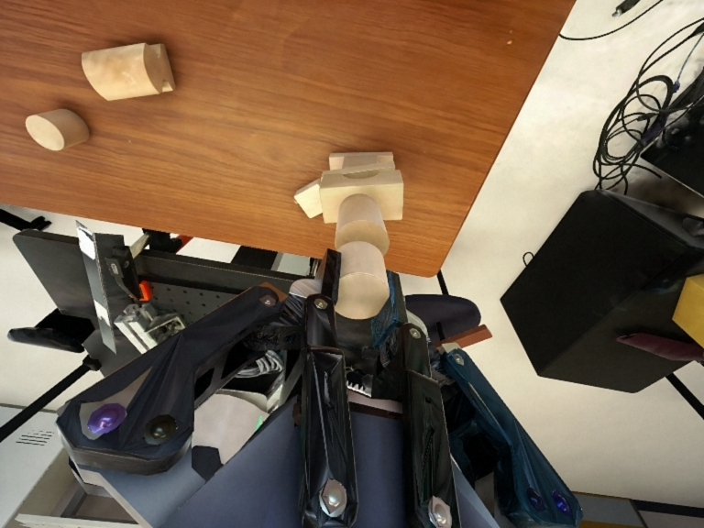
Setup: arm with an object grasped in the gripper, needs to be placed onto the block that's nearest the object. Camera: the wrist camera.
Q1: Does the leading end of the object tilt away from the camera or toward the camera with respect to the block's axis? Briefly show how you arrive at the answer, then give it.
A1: If it were straight, the object would be seen about 38° from end-on
It's seen about 33° from end-on
Its back end leans 38 - 33 = 5° toward the camera, so its leading end points away from the camera
So: Away
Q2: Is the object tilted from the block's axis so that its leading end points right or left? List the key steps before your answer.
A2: Leading end at (357, 263)
30 mm back along its center line: (359, 298)
If it were straight, that would be at (356, 302)
The difference has a component of 2.4 px right
At about 2.13 px/mm, that's 2.4 / 2.13 = 1.1 mm
Its back end leans asin(1.1 / 30) = 2° that way, so its leading end points left
So: Left
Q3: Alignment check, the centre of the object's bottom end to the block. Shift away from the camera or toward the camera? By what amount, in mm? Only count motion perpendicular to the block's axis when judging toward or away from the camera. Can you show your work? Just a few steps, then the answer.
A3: Leading end at (357, 263), block at (361, 244)
Gap along the axis ≈ 9.7 mm
Pushed straight on, it lands at (358, 252)
Its miss has a component of 8.2 px away from the camera
Scale that way ≈ 1.42 px/mm
Offset = 8.2 / 1.42 = 5.8 mm
So: Toward, 5.8 mm
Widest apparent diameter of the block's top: 55 px
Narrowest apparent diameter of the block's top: 45 px
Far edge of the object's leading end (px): (357, 283)
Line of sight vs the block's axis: 34°
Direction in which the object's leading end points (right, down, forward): [0.00, -0.55, 0.84]
